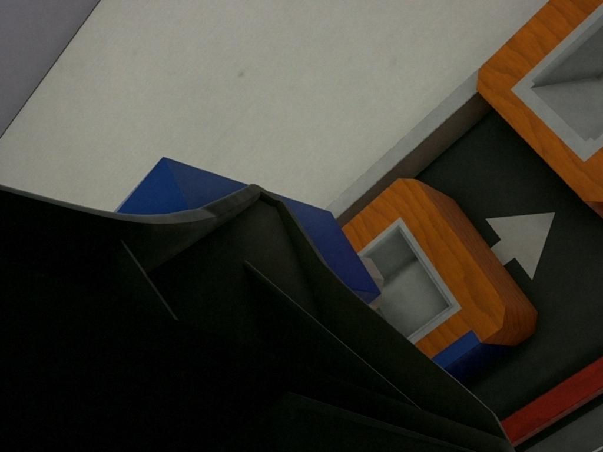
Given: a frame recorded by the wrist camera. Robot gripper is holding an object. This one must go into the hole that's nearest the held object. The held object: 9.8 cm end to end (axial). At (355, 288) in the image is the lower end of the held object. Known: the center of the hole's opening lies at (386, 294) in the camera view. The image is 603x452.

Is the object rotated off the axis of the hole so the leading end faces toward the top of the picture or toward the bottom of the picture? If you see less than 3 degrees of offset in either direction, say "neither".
neither

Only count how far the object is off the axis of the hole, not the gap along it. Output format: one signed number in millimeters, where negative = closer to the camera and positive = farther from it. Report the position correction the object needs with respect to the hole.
-2

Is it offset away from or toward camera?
Away

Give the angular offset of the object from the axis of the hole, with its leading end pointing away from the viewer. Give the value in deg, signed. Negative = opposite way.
1.3

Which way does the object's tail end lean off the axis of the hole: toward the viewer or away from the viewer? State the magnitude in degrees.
toward, 1.3 degrees

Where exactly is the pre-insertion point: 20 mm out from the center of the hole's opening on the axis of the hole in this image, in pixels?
(355, 288)

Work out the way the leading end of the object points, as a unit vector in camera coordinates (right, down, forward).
[0.58, 0.16, 0.80]

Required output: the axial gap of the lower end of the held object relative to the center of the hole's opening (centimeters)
1.6 cm

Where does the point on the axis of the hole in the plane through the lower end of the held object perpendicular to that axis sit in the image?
(361, 289)

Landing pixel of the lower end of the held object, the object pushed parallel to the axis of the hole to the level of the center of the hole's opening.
(380, 293)

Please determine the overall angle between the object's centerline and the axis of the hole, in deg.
1.8 degrees
